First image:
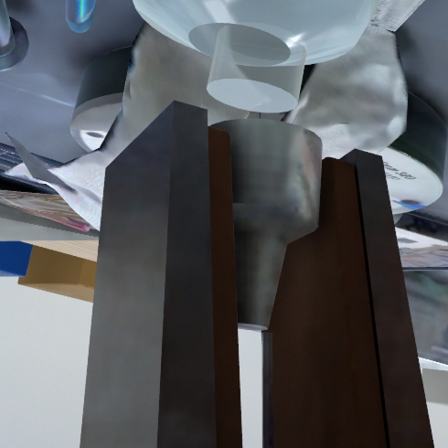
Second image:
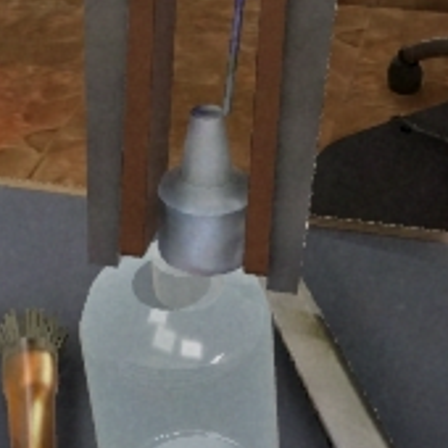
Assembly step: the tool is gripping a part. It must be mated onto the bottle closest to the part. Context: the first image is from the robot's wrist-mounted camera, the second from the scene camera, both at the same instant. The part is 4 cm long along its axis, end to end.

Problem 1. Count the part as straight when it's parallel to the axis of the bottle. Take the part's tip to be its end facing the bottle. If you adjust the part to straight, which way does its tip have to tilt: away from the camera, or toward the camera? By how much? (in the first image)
Toward the camera, 3.8 degrees
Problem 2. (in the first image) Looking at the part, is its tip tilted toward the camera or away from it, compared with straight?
away
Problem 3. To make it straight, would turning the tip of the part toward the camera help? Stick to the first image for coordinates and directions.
Yes
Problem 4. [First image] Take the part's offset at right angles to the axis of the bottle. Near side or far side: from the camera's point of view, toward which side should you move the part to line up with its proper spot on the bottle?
Near side
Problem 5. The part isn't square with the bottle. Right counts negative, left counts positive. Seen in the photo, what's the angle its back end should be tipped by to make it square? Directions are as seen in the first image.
5.0°
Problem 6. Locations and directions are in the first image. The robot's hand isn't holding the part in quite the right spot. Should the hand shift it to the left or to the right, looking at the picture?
It should shift it to the left.
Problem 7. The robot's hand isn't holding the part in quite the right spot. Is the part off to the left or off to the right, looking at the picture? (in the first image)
It's off to the right.
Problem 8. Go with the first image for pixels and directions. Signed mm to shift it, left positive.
1.8 mm
